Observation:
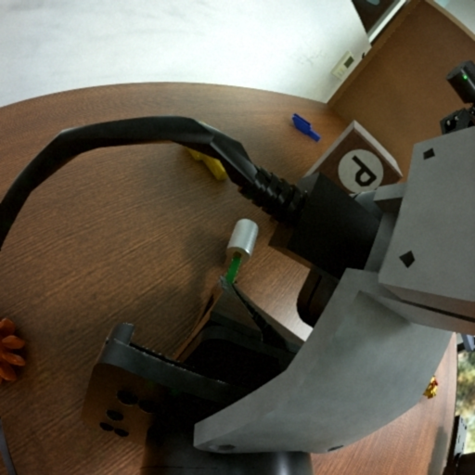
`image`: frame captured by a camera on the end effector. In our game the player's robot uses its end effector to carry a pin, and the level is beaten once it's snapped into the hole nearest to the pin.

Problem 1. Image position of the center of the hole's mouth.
(237, 255)
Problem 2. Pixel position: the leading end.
(237, 258)
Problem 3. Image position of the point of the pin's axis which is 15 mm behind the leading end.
(230, 275)
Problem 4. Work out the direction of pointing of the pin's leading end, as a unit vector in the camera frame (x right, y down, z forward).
[0.29, -0.74, 0.61]
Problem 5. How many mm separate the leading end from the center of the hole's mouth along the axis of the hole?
0.2 mm
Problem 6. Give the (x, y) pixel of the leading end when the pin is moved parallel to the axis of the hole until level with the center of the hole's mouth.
(237, 257)
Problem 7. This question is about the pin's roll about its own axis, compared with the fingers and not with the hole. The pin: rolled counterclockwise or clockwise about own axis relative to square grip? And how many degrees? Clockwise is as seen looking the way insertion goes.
Can't tell exactly from this view: somewhere between 21.0° clockwise and 24.0° counterclockwise. A closer look or another angle would help.
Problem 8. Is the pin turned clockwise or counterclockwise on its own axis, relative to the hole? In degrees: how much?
Unclear from this view: probably between 27.0° clockwise and 18.0° counterclockwise. A closer look or another angle would help.
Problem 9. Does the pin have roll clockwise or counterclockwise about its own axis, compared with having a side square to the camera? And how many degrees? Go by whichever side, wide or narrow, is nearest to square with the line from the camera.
Can't tell exactly from this view: probably between 12.0° clockwise and 33.0° counterclockwise. I'd look again from closer, or from another side.
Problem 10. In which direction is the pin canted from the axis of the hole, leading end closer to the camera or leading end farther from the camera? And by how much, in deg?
Closer, 5.1°
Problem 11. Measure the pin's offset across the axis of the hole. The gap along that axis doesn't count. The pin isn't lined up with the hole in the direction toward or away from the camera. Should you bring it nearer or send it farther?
Nearer
